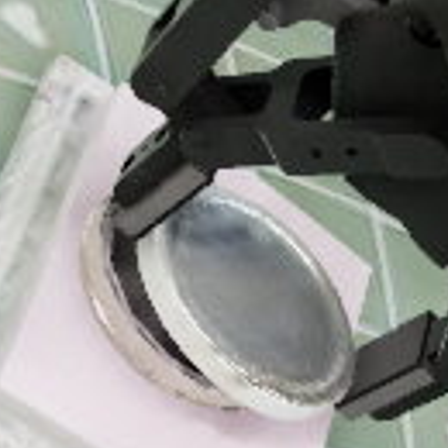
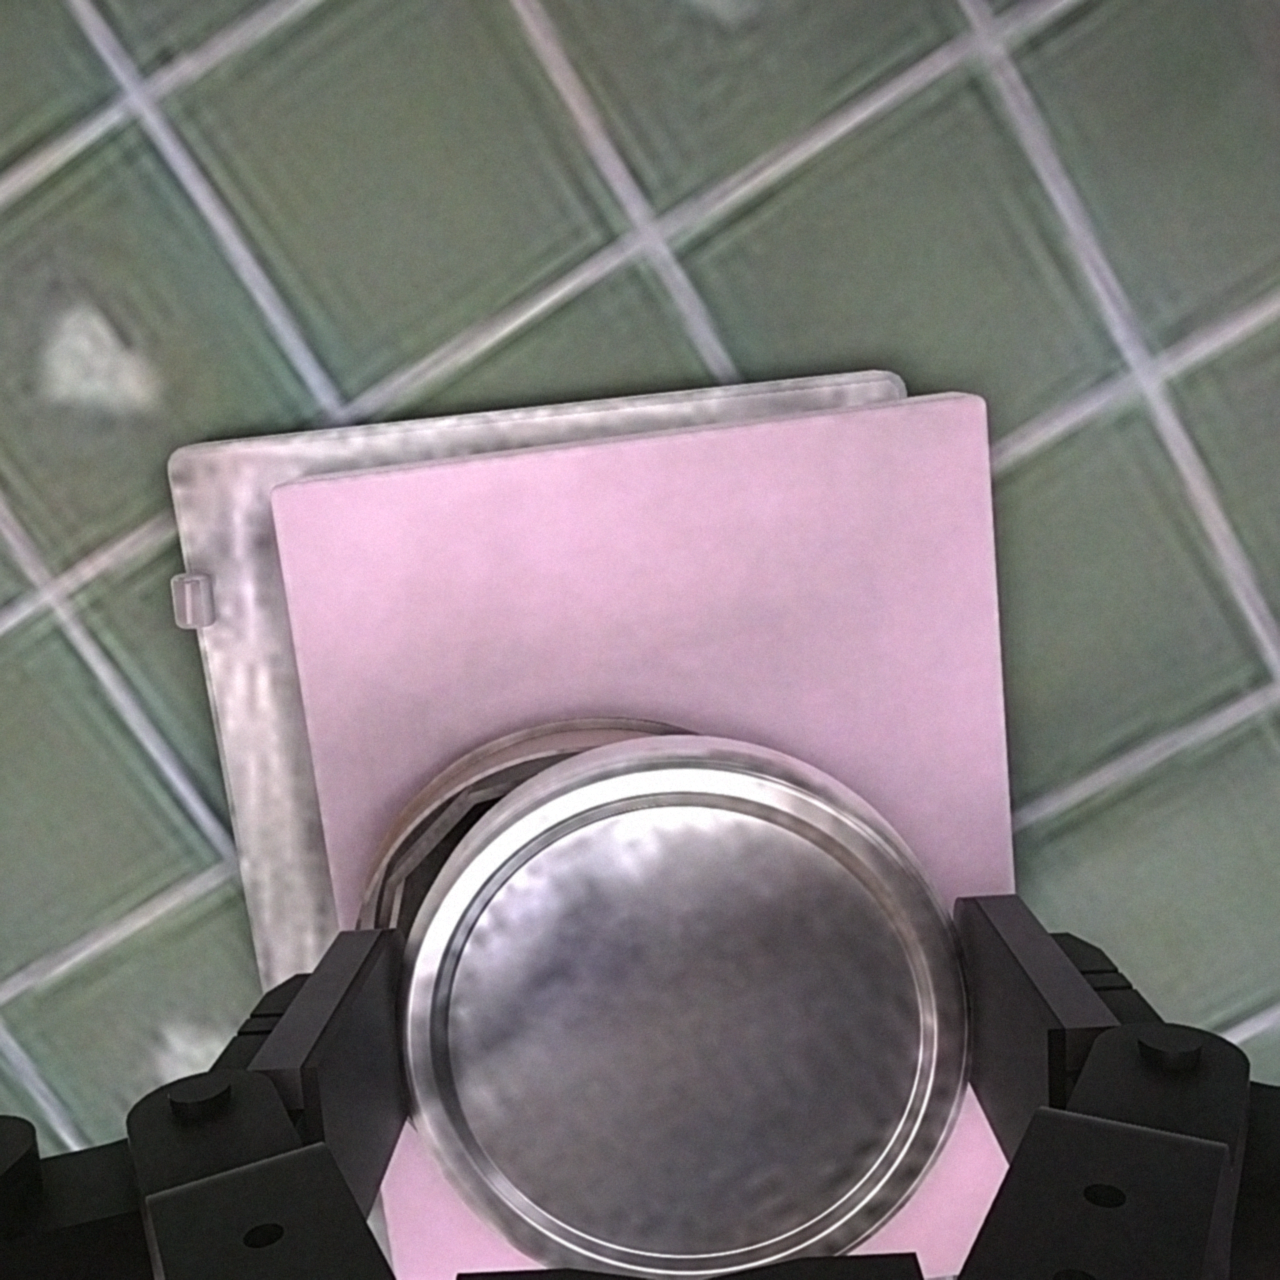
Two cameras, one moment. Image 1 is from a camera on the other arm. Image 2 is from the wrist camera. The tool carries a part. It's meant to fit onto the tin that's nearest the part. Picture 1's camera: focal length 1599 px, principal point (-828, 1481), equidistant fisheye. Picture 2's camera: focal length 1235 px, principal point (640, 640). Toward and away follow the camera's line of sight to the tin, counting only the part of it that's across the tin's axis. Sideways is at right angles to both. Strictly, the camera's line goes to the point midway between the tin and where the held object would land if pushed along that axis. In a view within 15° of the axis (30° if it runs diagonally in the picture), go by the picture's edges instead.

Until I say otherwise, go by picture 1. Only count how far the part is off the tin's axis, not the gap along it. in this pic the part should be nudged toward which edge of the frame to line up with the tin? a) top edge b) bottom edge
a

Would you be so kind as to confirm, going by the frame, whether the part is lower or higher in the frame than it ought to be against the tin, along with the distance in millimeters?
Lower, 9.0 mm

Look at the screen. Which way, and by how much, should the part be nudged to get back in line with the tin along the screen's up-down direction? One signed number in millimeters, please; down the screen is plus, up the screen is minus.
-9.0 mm

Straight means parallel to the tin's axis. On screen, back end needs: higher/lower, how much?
Lower, 2°

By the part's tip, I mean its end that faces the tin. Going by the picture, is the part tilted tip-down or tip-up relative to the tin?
tip-down

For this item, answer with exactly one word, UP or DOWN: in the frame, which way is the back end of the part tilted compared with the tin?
UP

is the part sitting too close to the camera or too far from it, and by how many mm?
too far from the camera, 3.6 mm

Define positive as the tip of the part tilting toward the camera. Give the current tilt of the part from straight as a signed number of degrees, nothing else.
6

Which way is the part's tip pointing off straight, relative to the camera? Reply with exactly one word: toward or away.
toward

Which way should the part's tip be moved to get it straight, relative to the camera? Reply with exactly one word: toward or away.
away
